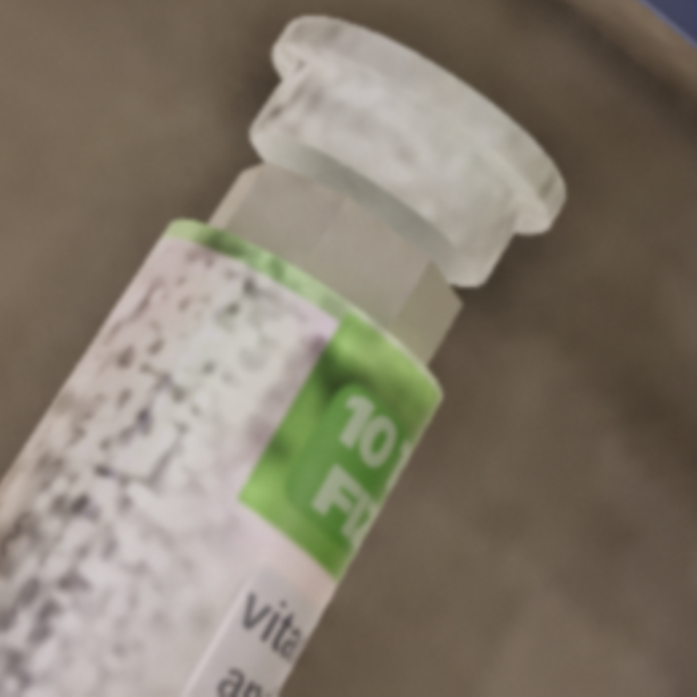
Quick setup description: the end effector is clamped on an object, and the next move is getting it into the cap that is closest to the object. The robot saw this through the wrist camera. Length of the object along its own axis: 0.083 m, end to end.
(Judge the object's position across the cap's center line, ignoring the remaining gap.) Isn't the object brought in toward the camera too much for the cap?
Yes
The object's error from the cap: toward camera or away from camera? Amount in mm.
Toward camera, 16.4 mm.
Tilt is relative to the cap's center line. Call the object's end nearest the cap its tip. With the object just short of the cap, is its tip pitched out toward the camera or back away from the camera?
Back away from the camera
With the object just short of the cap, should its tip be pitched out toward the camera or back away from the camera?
Out toward the camera
